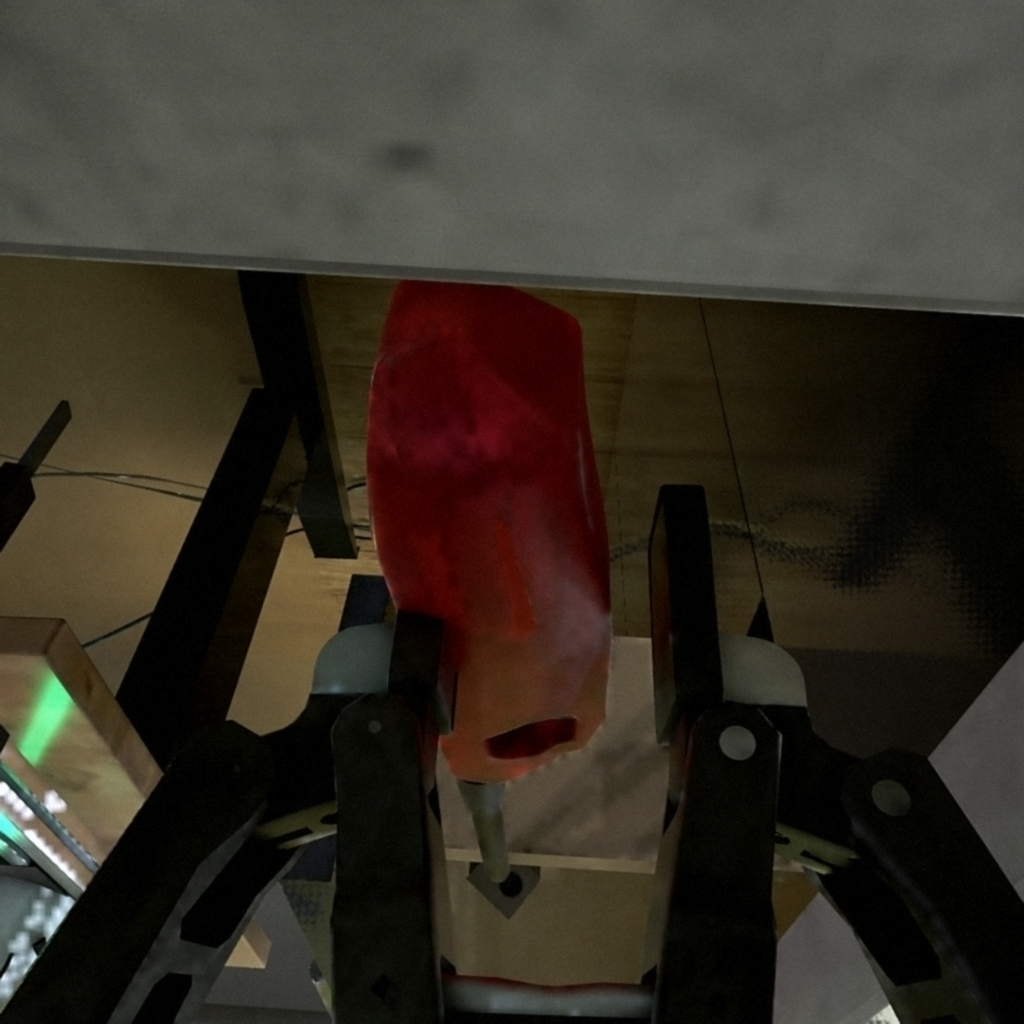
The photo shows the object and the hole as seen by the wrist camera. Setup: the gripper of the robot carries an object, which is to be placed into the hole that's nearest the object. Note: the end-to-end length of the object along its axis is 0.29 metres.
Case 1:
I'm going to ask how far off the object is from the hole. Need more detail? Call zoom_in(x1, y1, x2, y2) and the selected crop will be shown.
zoom_in(450, 820, 550, 920)
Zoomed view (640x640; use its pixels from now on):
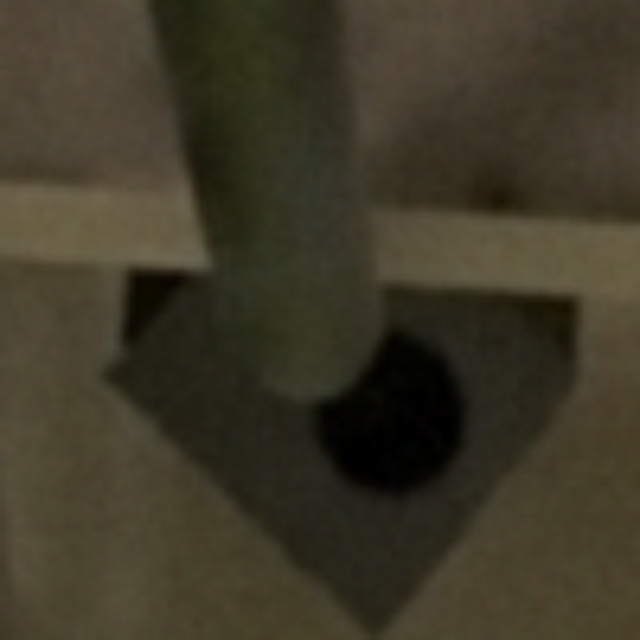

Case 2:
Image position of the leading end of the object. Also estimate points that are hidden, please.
[303, 316]

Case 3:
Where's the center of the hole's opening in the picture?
[388, 408]

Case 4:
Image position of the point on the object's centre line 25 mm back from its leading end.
[290, 224]

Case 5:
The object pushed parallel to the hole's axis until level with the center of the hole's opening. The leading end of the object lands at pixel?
[330, 417]

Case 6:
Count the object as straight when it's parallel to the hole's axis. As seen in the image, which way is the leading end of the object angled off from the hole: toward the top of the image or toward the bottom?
bottom

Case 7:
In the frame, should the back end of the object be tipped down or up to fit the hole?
down
